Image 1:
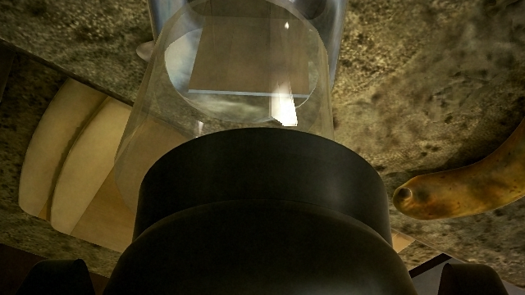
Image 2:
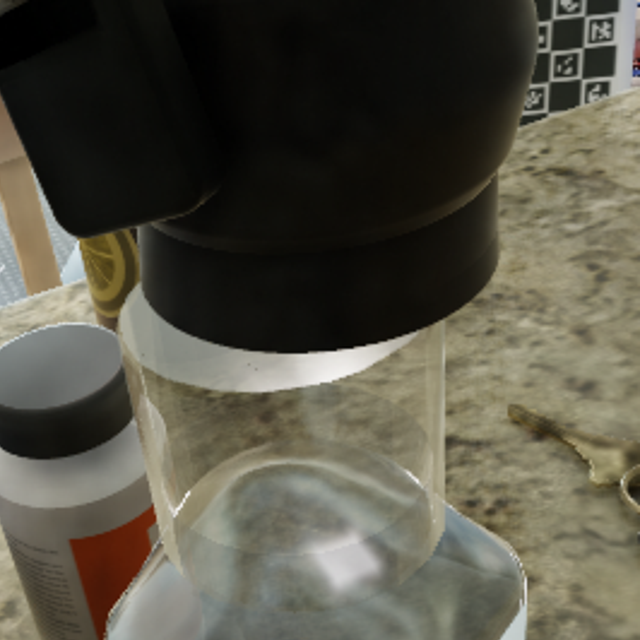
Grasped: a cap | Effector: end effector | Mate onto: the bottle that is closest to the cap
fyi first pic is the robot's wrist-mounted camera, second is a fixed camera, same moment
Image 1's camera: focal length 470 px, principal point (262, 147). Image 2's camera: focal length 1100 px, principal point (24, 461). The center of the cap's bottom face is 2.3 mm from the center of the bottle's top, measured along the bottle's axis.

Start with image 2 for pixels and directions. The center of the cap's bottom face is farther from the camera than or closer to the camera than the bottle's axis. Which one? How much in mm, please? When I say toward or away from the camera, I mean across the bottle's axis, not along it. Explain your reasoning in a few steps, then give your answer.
Image 2: leading end at (312, 257), bottle at (273, 297)
Image 1: leading end at (263, 212), bottle at (225, 195)
Let g be the gap along the axis, d the offset away from image 2's camera, and s the offset to the right in image 2
s ≈ 5.7 mm
In image 2 it looks 4.7 mm out along the axis: 0.85 g + 0.53 d - 0.01 s = 4.7
In image 1 it looks 2.3 mm out along the axis: 0.8 g - 0.41 d + 0.45 s = 2.3
Solving: g = 2.3 mm, d = 5.2 mm
So: Farther, 5.2 mm

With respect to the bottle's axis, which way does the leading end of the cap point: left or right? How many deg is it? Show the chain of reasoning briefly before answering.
Leading end at (312, 257)
30 mm back along its center line: (302, 39)
If it were straight, that would be at (293, 42)
The difference has a component of 8.8 px right
At about 8.59 px/mm, that's 8.8 / 8.59 = 1.0 mm
Its rear end leans asin(1.0 / 30) = 2° that way, so its leading end points left
So: Left, 2°

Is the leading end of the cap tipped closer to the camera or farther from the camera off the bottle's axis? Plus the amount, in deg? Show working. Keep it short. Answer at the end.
Leading end at (312, 257)
30 mm back along its center line: (302, 39)
If it were straight, that would be at (293, 42)
The difference has a component of 1.2 px farther from the camera
At about 2.96 px/mm, that's 1.2 / 2.96 = 0.4 mm
Its rear end leans asin(0.4 / 30) = 1° that way, so its leading end points closer to the camera
So: Closer, 1°

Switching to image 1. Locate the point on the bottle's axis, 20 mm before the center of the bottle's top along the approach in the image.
(212, 290)

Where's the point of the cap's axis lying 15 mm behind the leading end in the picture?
(261, 284)

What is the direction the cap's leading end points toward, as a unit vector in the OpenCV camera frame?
[0.02, -0.74, 0.67]

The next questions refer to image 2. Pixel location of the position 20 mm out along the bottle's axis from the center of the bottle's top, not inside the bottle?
(257, 162)

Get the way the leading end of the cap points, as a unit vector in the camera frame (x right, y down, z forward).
[0.20, 0.77, 0.61]

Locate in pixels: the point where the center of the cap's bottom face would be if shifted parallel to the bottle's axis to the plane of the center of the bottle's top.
(313, 272)

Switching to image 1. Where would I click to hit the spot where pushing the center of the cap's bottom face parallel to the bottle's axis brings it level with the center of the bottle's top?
(263, 202)
